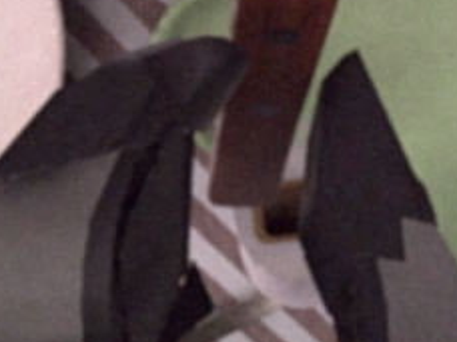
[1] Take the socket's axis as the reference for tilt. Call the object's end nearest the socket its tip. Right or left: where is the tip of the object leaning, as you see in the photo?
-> left
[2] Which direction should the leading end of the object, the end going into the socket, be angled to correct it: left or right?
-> right
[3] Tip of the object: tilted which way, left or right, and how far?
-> 7° to the left
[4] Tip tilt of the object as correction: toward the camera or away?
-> As correction, the tip should be tilted 3° toward the camera.
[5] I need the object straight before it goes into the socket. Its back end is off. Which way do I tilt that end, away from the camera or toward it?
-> Away from the camera.
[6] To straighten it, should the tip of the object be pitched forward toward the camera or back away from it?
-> The tip should be pitched forward toward the camera.
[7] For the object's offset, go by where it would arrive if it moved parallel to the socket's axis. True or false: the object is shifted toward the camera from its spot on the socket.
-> True
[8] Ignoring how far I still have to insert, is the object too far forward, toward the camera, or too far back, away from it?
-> It's too far forward.
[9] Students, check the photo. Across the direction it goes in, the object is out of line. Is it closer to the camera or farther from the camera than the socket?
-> Closer
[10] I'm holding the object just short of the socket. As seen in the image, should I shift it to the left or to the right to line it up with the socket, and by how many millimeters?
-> To the right, 13.9 mm
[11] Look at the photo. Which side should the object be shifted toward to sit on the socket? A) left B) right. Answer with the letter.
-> B
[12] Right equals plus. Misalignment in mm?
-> -13.9 mm
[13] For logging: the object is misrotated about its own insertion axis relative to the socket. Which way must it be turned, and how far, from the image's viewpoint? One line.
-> counterclockwise 6 degrees
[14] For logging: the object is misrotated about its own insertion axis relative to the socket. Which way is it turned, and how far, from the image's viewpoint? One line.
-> clockwise 6 degrees
